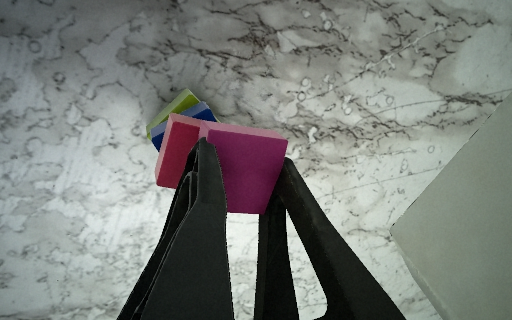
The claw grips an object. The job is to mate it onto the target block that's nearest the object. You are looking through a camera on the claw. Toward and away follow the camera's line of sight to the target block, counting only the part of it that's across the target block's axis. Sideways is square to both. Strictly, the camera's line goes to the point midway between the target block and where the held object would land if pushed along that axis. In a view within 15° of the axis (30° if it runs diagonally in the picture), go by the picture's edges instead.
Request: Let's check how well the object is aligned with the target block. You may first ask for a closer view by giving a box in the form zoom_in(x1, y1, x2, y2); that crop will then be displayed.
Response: zoom_in(80, 50, 320, 290)
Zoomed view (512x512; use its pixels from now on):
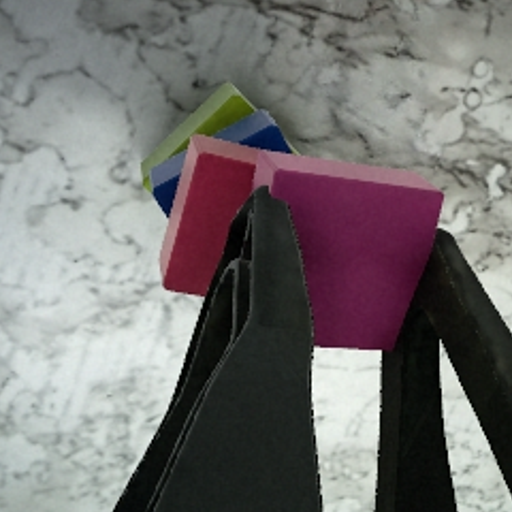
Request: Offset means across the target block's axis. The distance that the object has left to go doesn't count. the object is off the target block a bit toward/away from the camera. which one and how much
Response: toward, 0.7 mm
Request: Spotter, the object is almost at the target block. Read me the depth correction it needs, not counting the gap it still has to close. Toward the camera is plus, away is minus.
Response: -0.7 mm
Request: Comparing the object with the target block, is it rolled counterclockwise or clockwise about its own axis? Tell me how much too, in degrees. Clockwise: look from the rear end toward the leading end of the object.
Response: 5.7° counterclockwise
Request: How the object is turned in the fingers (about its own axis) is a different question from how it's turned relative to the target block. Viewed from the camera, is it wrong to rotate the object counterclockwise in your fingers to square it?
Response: Yes
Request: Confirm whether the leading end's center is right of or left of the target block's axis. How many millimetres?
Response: 11.3 mm right
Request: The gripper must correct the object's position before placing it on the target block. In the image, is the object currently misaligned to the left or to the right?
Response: To the right
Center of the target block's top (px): x=255, y=238
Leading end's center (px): x=323, y=239
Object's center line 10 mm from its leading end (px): x=339, y=258
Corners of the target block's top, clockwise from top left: x=199, y=151, x=348, y=186, x=305, y=316, x=160, y=291
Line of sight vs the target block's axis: 23.9°
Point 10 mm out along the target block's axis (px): x=264, y=258
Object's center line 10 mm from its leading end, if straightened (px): x=337, y=261
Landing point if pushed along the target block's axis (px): x=304, y=209
